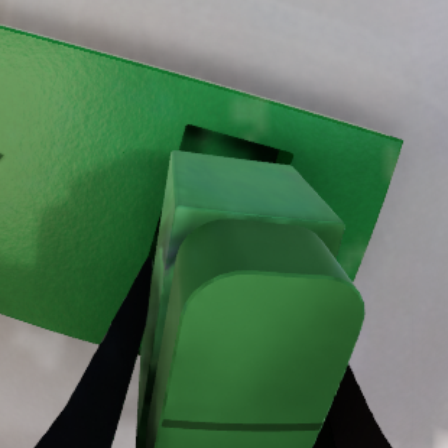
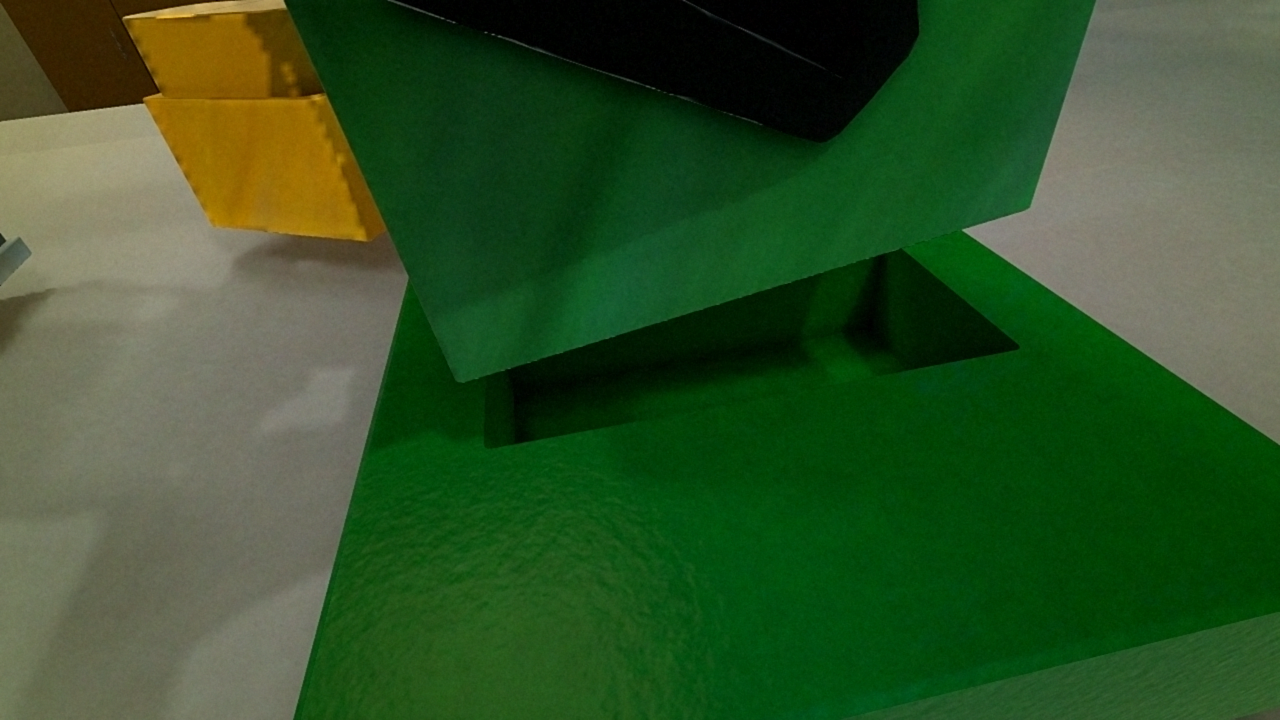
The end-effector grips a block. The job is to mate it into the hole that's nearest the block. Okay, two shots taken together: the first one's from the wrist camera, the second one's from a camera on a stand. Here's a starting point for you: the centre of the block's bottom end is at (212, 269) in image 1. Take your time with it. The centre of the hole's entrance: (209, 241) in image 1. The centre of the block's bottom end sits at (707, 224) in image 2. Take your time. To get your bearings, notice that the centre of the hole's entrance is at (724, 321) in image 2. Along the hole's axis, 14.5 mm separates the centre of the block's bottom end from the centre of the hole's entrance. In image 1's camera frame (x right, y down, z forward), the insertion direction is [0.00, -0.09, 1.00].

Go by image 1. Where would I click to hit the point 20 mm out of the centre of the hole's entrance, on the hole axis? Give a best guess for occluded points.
(213, 269)
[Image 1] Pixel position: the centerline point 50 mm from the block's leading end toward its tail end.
(239, 399)
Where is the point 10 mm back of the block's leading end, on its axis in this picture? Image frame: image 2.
(701, 140)
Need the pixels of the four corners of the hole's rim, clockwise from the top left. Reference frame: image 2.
(488, 300), (885, 235), (1023, 348), (483, 450)
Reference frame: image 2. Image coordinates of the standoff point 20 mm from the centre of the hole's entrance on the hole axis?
(724, 174)
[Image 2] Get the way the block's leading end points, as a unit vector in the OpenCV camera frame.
[0.13, 0.75, 0.65]
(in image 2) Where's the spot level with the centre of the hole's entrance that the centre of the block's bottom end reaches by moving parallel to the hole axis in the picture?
(708, 327)
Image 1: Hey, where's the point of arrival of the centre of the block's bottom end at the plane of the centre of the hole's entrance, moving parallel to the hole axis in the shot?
(209, 249)
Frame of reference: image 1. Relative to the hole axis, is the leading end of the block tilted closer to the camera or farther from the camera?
Closer
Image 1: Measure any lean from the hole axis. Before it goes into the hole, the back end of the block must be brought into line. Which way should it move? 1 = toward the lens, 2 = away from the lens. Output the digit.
1
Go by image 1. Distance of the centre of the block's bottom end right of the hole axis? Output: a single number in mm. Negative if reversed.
0
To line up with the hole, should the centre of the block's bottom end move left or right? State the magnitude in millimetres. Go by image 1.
0 mm
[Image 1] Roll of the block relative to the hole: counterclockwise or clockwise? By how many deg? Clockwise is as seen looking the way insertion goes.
Counterclockwise, 7°
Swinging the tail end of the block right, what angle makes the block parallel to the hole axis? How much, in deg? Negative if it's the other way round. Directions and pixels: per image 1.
-1
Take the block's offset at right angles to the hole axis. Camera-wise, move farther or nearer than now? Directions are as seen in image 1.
Nearer
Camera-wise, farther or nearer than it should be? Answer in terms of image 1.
Farther
